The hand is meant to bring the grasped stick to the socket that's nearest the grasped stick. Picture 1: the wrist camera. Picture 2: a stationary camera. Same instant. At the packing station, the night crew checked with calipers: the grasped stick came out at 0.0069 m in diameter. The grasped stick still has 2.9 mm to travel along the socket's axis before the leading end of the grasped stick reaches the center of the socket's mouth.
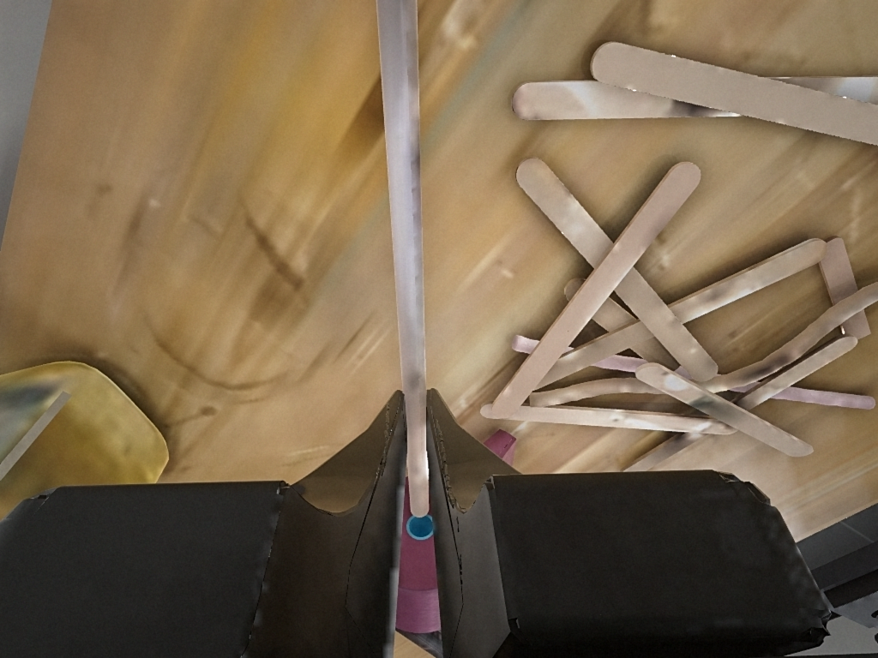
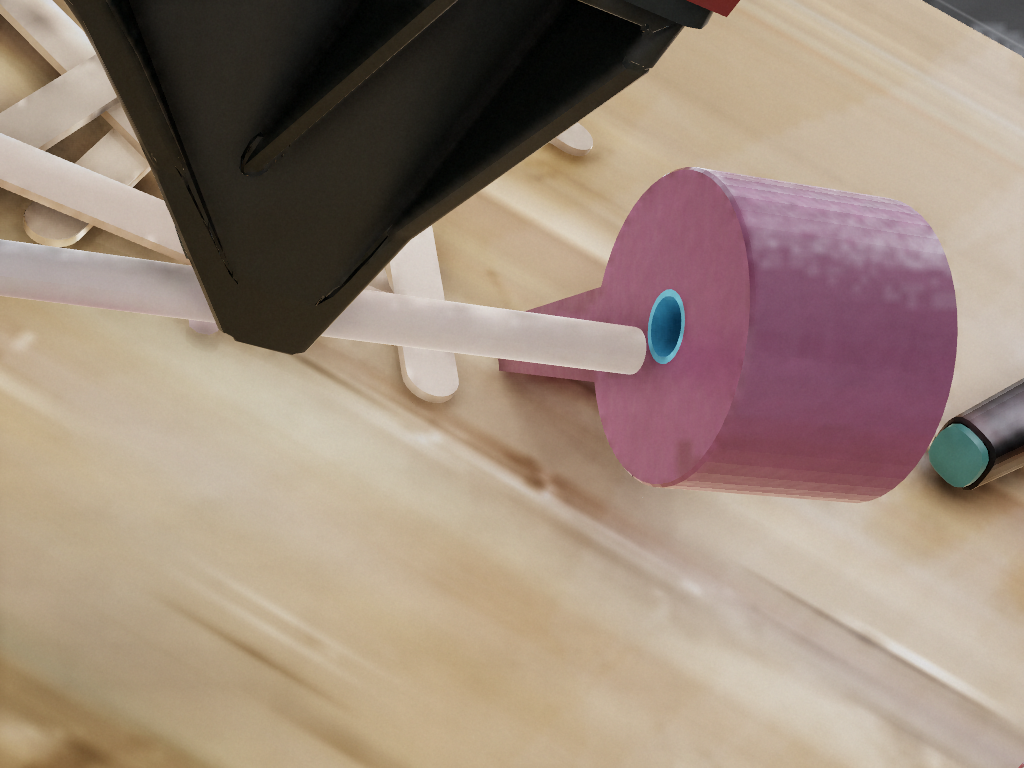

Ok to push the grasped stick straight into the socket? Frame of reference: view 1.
No. Move the grasped stick 5.1 mm toward the camera. Then push it straight in.
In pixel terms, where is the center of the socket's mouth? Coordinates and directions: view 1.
(421, 526)
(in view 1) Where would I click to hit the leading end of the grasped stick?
(419, 509)
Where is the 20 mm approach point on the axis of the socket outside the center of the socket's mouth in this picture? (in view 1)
(420, 494)
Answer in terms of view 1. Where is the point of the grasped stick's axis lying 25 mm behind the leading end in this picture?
(417, 470)
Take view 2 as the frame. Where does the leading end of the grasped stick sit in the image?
(635, 351)
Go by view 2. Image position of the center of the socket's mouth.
(665, 326)
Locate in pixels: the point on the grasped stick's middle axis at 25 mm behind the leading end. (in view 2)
(481, 330)
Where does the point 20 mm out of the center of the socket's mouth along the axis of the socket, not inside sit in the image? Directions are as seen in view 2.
(541, 311)
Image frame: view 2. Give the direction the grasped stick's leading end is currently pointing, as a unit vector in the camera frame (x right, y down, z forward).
[0.89, 0.11, 0.44]
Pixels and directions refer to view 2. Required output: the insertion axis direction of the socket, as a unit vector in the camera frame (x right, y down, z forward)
[0.91, 0.09, 0.41]
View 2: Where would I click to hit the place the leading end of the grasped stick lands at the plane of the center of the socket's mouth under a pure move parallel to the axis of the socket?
(652, 353)
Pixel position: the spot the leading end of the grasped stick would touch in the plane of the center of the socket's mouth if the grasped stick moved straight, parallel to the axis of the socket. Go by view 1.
(419, 513)
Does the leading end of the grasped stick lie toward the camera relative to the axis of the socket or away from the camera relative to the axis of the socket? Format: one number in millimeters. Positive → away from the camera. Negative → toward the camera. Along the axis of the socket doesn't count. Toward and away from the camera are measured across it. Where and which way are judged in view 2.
3.1
